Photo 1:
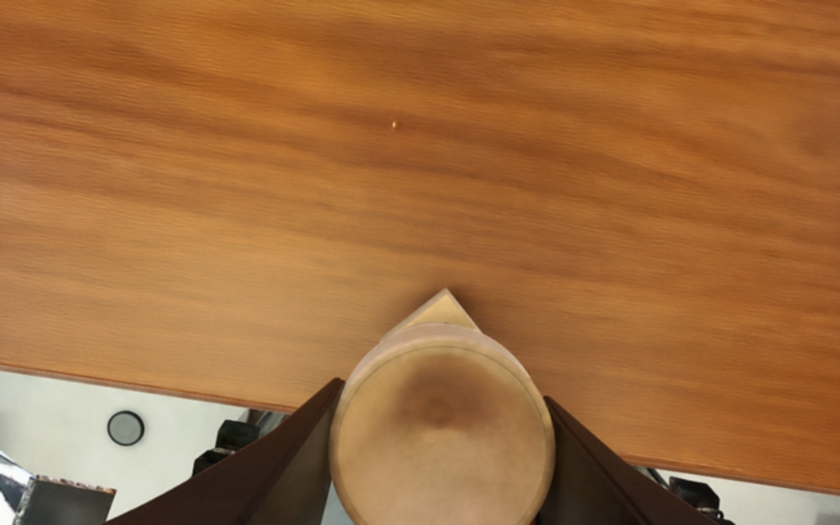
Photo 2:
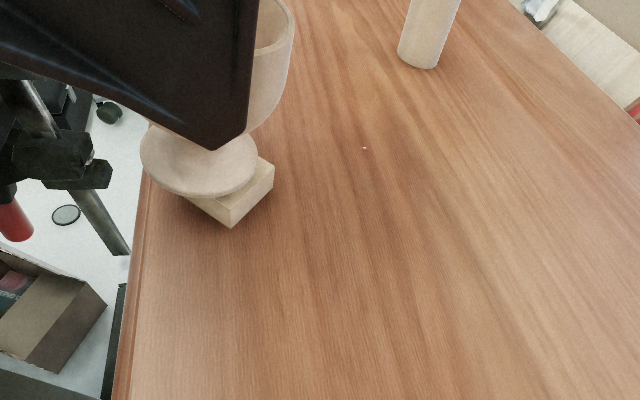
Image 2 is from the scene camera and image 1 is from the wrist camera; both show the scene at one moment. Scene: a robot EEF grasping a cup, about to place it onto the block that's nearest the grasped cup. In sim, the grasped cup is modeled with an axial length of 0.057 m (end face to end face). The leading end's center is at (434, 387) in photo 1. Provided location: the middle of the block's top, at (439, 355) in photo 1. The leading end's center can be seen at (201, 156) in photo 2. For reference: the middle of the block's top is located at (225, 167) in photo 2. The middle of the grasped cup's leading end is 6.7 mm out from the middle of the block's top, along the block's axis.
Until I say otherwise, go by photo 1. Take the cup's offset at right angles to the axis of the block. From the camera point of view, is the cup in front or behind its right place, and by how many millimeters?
Behind, 8.3 mm
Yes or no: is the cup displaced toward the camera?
No
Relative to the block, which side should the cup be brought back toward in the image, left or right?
Right
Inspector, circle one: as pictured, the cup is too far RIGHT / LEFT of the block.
Left
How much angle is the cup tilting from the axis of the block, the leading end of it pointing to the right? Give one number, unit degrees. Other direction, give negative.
-1.3
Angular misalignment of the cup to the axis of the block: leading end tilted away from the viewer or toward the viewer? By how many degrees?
Away, 5.1 degrees
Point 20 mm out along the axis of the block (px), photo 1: (440, 373)
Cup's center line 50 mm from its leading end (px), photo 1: (440, 441)
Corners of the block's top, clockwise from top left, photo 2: (170, 169), (222, 132), (276, 166), (229, 209)
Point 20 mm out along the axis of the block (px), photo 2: (223, 130)
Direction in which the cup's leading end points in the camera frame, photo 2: [-0.28, 0.58, 0.76]
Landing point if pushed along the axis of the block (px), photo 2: (203, 167)
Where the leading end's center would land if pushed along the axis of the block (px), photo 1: (434, 380)
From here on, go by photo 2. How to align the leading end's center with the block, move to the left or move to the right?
Right
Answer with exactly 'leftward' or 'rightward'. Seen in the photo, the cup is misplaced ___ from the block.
leftward
